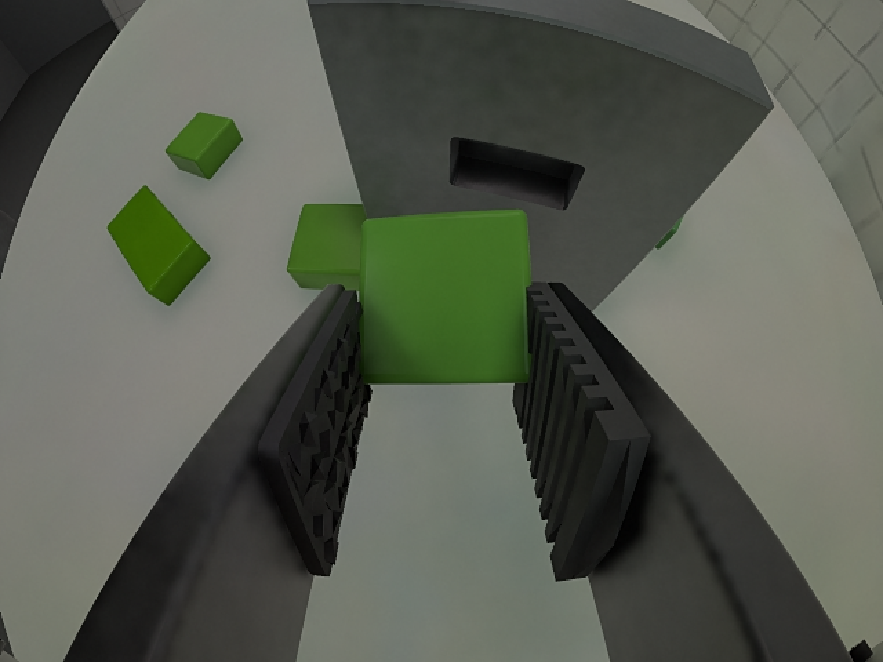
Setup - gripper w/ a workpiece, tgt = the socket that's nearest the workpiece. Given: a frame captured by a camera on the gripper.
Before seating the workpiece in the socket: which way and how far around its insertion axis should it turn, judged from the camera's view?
clockwise 7°
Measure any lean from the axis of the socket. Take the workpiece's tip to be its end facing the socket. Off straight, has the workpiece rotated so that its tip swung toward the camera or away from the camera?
Toward the camera
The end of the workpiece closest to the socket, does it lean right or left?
It leans left.
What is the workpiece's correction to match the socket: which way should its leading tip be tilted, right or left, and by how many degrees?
Right, 15 degrees
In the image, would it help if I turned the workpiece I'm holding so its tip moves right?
Yes
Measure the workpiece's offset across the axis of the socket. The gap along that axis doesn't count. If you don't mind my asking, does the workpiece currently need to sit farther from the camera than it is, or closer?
farther
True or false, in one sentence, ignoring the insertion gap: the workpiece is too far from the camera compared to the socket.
False, it is not too far from the camera.
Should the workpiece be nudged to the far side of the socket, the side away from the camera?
Yes
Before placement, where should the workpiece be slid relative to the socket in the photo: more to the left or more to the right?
It should be slid more to the right.
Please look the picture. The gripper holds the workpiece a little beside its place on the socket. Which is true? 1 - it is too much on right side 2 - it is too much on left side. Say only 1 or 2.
2
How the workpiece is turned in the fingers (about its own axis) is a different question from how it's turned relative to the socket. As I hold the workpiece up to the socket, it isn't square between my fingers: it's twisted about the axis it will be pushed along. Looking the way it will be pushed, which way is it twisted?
Counterclockwise
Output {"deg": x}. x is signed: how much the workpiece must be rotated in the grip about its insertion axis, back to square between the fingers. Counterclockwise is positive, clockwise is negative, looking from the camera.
{"deg": -8}
